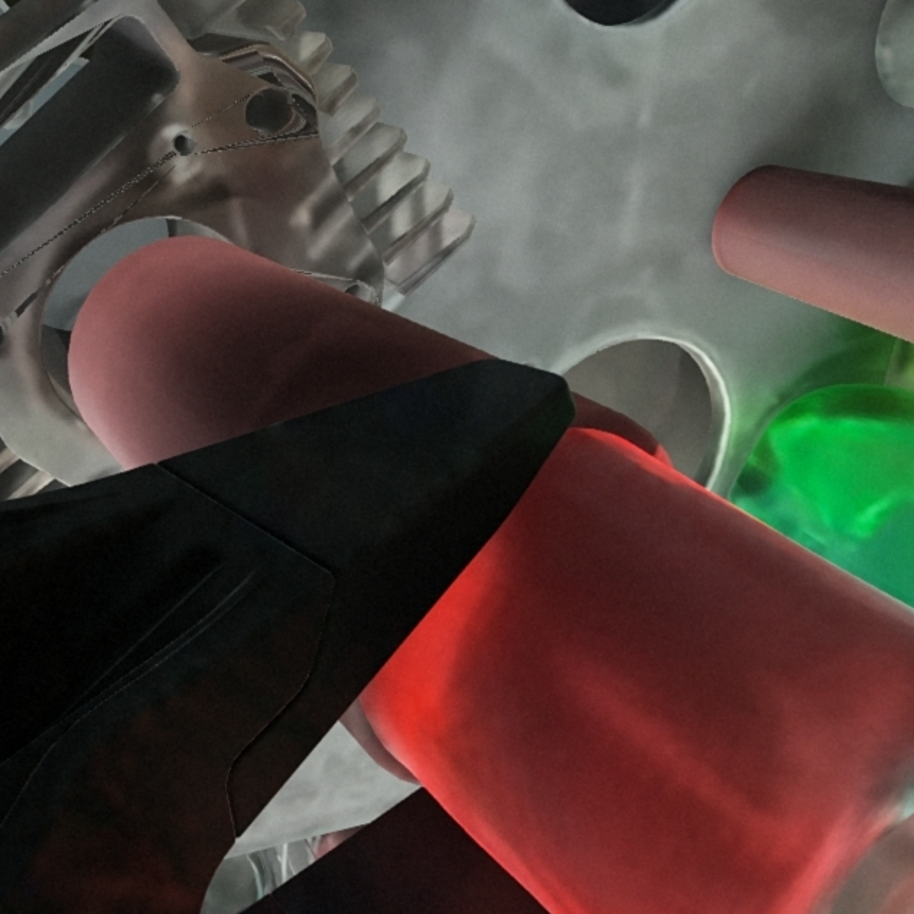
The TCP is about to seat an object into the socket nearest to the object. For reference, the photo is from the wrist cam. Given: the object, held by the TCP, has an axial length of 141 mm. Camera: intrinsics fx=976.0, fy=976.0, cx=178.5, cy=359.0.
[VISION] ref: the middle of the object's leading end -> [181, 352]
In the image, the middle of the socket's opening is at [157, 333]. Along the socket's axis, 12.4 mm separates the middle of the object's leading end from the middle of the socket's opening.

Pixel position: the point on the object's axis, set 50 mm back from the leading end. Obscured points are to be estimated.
[312, 449]

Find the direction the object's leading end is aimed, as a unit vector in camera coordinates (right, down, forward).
[-0.39, -0.30, 0.87]

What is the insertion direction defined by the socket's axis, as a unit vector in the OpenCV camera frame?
[-0.30, -0.35, 0.89]

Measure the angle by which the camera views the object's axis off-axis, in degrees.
29°

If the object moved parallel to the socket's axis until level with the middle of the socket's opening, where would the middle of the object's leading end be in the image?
[163, 332]

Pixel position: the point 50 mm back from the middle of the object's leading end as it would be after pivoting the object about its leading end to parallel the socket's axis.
[282, 466]

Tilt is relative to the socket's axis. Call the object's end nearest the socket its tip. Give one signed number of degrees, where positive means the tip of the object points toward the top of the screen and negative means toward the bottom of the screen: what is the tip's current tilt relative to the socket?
-2

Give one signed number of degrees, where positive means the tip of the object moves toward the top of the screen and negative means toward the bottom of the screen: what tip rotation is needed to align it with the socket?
2

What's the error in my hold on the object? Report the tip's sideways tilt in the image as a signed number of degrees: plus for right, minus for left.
-6°

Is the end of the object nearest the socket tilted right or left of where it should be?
left

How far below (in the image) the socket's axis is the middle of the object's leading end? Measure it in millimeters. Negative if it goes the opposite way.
0.0

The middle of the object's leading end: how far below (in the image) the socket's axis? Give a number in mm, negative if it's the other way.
0.0
